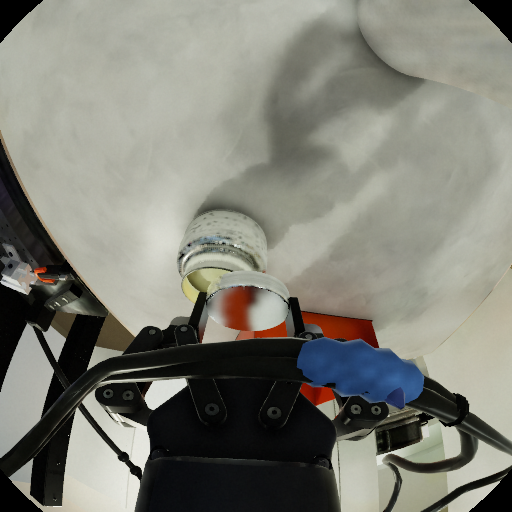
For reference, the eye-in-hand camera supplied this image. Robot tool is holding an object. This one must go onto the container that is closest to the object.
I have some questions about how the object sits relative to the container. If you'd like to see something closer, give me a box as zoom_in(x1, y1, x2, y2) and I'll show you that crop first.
zoom_in(130, 180, 380, 430)
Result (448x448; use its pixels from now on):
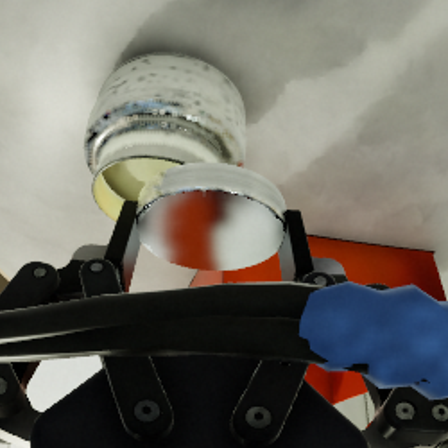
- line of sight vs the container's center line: 54°
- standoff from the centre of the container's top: 0.0049 m
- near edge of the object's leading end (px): (221, 162)

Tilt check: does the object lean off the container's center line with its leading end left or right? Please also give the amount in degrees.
right, 1°
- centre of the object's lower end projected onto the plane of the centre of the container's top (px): (212, 202)

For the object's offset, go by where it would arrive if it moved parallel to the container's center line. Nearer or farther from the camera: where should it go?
farther
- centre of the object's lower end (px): (211, 211)
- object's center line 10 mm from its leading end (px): (210, 230)

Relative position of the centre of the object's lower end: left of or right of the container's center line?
right

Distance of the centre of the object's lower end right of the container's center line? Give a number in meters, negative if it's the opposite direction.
0.0245

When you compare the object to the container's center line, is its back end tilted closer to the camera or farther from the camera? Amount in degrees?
0°
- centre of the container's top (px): (156, 201)
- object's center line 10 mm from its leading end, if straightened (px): (210, 230)
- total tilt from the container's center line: 1°
